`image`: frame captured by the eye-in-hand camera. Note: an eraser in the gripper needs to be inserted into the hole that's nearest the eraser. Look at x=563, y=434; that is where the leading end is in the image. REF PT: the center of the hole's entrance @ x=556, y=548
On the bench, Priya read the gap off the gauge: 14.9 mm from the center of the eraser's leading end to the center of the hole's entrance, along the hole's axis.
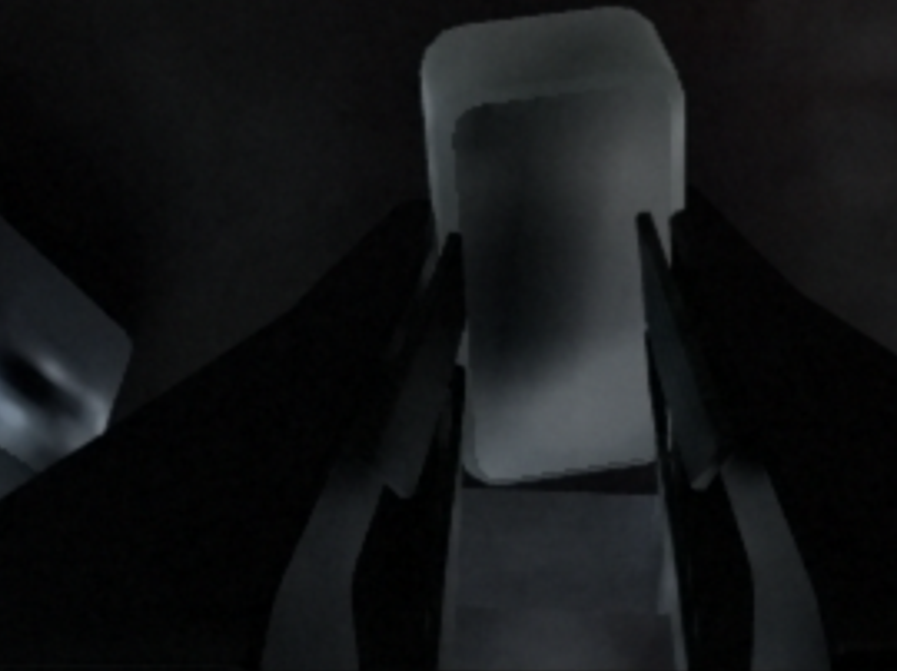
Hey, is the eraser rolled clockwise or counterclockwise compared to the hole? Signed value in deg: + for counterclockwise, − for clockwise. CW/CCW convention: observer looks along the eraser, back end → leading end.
9.9

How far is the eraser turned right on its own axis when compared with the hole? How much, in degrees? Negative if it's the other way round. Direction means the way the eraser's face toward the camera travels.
9.9

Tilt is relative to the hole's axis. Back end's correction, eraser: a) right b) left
a

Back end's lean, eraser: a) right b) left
b

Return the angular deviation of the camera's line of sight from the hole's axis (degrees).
44.6

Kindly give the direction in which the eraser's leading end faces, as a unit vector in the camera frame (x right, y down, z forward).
[0.06, 0.90, 0.43]

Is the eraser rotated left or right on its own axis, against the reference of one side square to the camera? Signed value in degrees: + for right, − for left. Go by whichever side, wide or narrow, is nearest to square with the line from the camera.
8.3

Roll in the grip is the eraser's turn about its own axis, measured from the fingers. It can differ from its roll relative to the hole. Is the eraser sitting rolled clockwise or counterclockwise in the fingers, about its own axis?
counterclockwise

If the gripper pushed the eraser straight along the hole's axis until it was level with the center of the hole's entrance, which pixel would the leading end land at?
x=558, y=549

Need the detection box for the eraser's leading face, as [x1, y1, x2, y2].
[457, 377, 676, 495]
